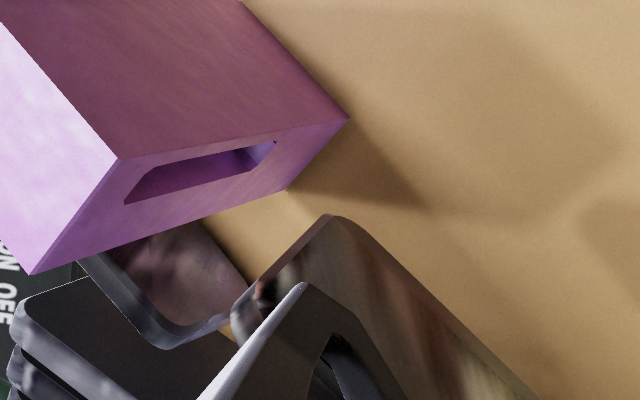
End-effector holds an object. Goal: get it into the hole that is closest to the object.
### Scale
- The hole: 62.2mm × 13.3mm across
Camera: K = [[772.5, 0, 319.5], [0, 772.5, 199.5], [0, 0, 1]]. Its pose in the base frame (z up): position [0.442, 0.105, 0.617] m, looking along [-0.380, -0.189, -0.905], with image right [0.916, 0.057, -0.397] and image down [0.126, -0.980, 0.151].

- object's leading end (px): x=281, y=254
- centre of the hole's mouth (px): x=209, y=169
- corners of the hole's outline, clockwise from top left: x=150, y=166, x=280, y=139, x=253, y=170, x=118, y=206
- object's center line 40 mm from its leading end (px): x=414, y=384
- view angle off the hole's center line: 73°
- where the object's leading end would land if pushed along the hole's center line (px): x=185, y=144
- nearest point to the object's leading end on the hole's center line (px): x=294, y=264
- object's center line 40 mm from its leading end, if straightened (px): x=407, y=397
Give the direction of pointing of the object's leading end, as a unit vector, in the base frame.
[-0.75, 0.64, 0.17]
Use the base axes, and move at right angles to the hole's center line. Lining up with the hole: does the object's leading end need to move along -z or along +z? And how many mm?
-z, 24 mm
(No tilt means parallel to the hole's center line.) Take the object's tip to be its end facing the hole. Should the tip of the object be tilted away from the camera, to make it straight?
Yes
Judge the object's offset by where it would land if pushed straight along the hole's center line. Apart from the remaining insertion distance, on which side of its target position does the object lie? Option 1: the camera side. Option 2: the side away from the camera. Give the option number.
1
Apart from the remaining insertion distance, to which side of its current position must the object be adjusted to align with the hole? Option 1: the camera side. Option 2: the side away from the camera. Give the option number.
2
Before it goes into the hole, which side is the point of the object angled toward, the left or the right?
It's angled toward the left.
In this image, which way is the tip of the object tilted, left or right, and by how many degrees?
Left, 4 degrees
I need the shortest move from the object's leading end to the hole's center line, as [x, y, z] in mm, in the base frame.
[-7.7, -9.1, -23.6]
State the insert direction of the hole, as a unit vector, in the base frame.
[-0.76, 0.65, 0.00]
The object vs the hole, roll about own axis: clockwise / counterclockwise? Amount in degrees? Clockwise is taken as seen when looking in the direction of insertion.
clockwise, 1°
